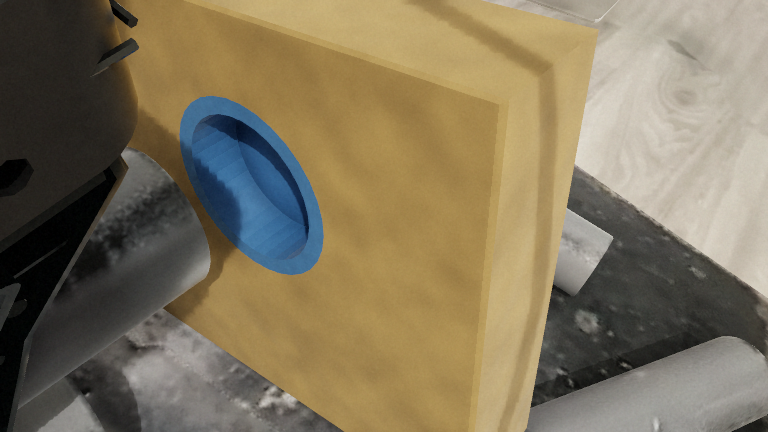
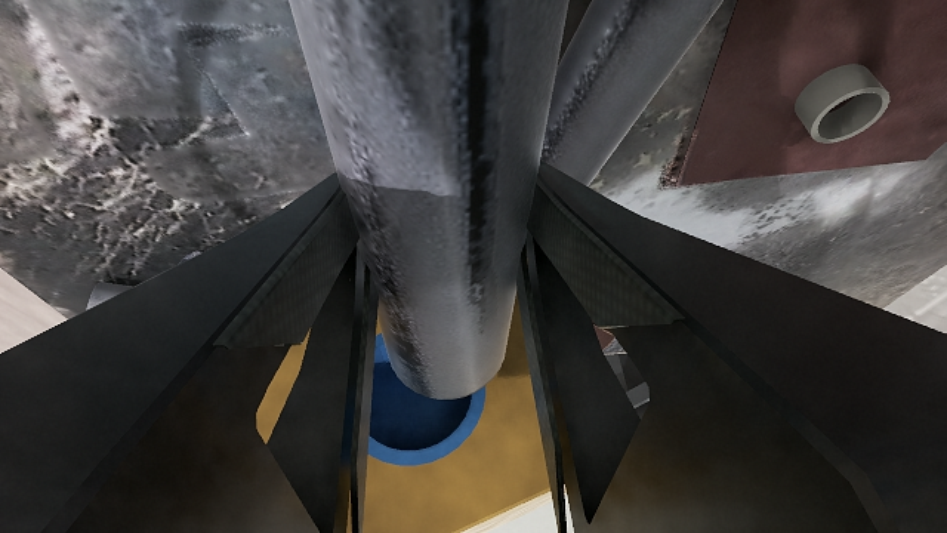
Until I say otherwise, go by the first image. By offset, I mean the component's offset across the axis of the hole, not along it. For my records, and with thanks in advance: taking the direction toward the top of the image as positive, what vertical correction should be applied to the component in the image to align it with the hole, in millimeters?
-5.3 mm
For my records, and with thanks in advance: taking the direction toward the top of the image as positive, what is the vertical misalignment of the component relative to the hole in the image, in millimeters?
+5.3 mm
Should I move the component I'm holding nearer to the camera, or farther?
I should move it nearer.
